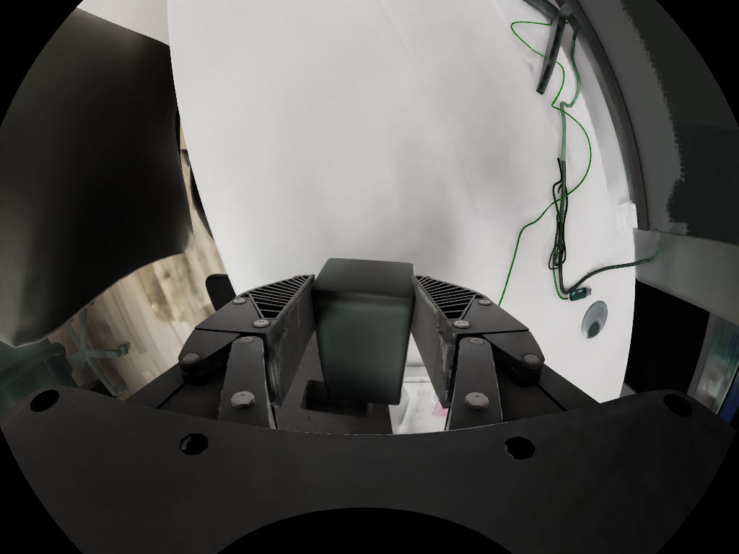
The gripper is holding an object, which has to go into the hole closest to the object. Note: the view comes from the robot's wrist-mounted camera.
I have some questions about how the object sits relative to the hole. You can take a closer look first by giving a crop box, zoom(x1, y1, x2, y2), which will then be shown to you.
zoom(180, 230, 450, 500)
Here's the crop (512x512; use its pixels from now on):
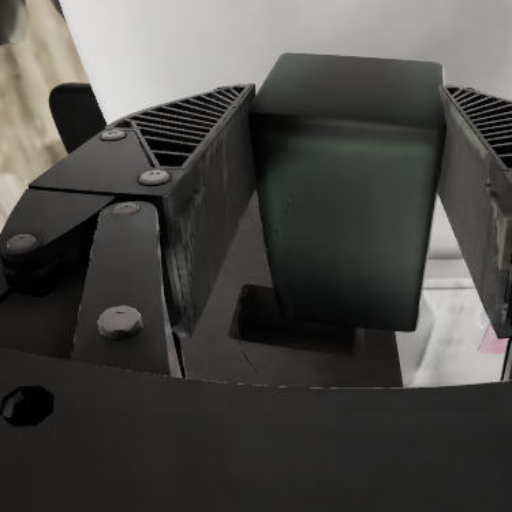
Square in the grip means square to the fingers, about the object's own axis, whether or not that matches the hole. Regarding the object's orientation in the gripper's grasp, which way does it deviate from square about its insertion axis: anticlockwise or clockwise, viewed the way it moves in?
Clockwise
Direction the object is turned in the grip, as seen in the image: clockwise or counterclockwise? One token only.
clockwise
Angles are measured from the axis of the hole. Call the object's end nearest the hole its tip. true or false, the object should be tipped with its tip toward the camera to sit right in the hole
true
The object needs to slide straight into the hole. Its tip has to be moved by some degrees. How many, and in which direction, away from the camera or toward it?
18.3 degrees, toward the camera.
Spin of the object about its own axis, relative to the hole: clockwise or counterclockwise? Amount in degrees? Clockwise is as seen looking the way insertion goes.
7.2° clockwise
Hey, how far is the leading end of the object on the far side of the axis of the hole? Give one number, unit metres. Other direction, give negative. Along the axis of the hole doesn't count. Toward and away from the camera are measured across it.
-0.0025
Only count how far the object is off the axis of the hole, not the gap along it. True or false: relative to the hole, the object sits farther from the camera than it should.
False
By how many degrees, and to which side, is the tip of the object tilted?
7.9° to the right
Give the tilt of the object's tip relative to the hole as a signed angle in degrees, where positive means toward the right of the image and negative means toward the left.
+7.9°
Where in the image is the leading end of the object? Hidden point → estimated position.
(353, 291)
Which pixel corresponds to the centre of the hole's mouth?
(299, 318)
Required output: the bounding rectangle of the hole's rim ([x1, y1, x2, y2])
[227, 282, 366, 357]
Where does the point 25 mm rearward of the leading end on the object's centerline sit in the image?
(353, 246)
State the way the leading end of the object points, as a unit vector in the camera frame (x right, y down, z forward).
[-0.01, 0.86, 0.52]
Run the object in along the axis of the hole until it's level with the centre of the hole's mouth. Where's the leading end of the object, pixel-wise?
(344, 331)
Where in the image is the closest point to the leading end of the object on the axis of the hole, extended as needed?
(305, 278)
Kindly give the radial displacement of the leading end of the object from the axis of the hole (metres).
0.0180
